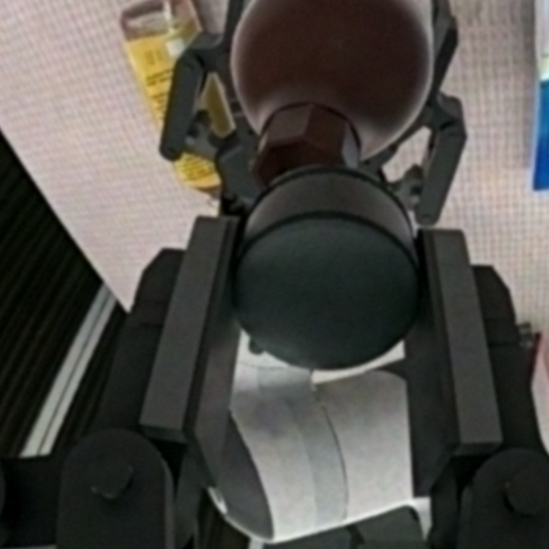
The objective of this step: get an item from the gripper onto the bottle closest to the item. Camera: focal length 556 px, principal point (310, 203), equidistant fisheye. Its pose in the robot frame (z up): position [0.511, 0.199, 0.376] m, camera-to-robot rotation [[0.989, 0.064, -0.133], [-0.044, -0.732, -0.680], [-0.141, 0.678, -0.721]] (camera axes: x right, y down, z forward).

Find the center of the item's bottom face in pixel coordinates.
(328, 244)
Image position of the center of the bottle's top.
(301, 177)
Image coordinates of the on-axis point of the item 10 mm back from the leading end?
(326, 275)
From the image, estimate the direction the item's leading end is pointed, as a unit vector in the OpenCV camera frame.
[0.05, -0.43, 0.90]
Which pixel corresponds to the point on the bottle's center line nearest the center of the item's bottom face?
(277, 278)
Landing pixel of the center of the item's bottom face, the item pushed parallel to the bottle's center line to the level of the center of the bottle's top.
(344, 141)
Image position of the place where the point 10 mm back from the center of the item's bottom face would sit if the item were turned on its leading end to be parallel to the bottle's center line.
(320, 289)
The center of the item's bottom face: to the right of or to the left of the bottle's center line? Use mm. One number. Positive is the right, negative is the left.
8
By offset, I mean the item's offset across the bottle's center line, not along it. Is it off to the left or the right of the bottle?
right
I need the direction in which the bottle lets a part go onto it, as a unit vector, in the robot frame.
[0.00, 0.00, -1.00]
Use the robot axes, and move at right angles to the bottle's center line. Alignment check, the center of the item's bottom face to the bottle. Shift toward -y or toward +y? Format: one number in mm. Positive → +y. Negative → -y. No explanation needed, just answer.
-11
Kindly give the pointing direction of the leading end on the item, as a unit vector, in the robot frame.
[-0.10, -0.30, -0.95]
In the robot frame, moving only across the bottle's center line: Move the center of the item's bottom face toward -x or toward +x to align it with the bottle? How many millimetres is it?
10 mm -x
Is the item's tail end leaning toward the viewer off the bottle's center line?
Yes
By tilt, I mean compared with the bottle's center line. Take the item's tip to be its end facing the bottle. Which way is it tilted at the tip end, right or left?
left
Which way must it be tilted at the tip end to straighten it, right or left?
right
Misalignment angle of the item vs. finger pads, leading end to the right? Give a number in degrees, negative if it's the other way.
0.6
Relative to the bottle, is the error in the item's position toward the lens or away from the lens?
Toward the lens
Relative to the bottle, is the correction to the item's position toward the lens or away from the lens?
Away from the lens
